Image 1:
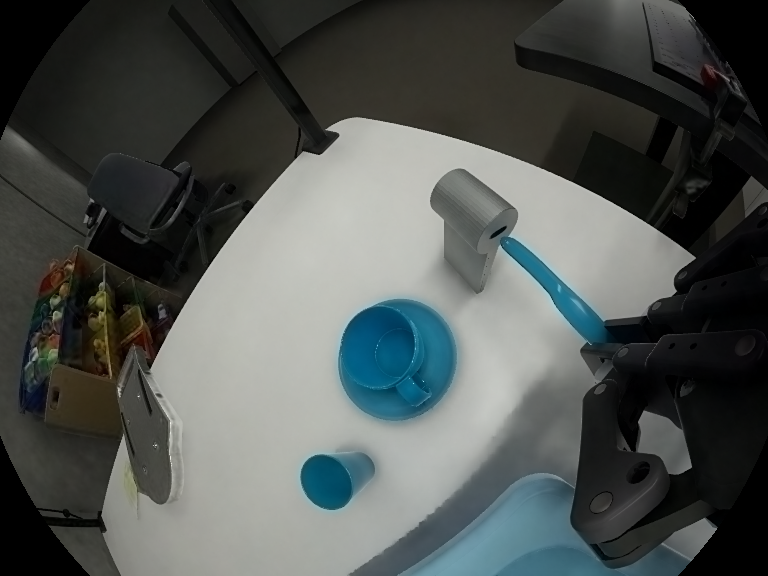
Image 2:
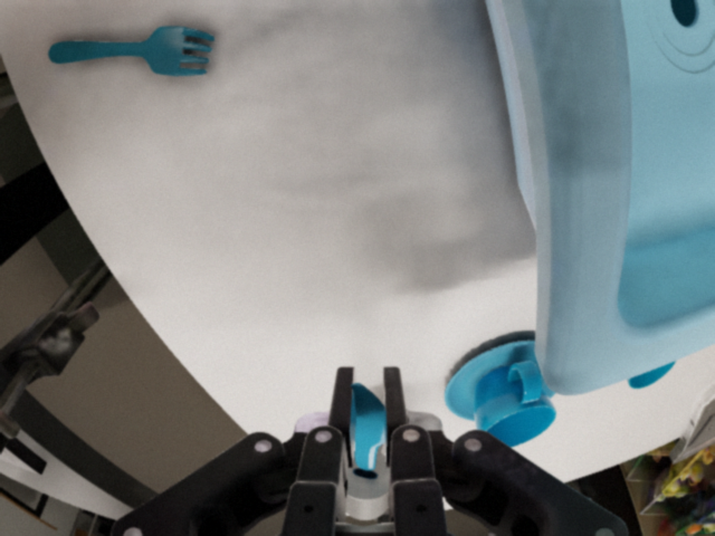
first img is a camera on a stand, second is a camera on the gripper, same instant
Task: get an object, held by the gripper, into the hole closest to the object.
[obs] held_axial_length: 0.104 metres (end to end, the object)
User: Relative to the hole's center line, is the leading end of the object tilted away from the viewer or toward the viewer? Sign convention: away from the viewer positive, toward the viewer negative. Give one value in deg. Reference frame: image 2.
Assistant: 7
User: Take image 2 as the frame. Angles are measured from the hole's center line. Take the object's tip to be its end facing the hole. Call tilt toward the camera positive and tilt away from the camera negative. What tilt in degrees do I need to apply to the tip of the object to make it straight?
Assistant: +7°
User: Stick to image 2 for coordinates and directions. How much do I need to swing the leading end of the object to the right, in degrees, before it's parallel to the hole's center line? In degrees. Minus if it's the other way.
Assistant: 1
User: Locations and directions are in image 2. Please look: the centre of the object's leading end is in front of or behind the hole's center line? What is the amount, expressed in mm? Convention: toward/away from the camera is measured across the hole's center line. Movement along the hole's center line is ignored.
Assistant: 2 mm behind
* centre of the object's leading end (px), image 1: x=502, y=238
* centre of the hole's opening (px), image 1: x=498, y=232
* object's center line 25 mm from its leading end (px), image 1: x=531, y=263
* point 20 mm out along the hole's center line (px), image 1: x=521, y=254
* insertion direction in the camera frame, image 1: [-0.51, -0.71, 0.49]
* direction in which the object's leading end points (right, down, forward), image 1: [-0.45, -0.66, 0.60]
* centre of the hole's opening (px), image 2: x=365, y=473
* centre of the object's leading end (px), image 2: x=365, y=468
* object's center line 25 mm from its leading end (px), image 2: x=366, y=456
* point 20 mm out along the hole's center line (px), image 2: x=365, y=460
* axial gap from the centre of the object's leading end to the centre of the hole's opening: 4 mm
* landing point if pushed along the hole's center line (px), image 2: x=365, y=471
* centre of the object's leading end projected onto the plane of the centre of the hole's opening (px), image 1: x=498, y=234
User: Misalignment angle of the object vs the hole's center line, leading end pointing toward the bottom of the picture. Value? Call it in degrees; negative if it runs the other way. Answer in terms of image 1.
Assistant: 2
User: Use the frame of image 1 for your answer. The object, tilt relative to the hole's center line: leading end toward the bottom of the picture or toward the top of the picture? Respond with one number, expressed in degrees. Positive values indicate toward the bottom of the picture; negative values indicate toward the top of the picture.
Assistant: 2
